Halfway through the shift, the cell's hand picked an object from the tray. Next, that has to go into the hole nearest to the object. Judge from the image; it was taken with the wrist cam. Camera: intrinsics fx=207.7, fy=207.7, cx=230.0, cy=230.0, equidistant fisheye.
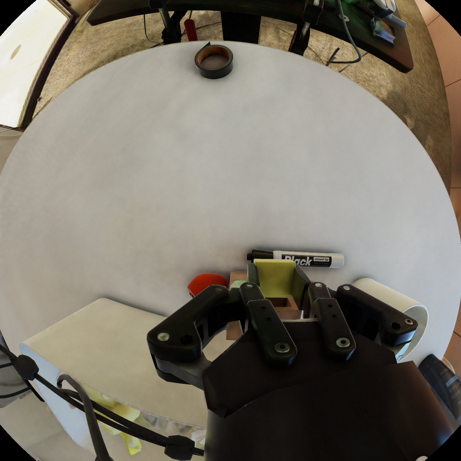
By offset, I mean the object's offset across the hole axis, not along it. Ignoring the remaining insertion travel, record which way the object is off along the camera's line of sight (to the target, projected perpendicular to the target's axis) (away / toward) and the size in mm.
Toward, 6 mm
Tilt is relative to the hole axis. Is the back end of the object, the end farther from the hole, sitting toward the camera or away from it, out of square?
Away from it
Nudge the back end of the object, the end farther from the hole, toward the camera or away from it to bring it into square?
Toward the camera
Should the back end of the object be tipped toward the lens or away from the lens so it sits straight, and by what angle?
Toward the lens, 7°
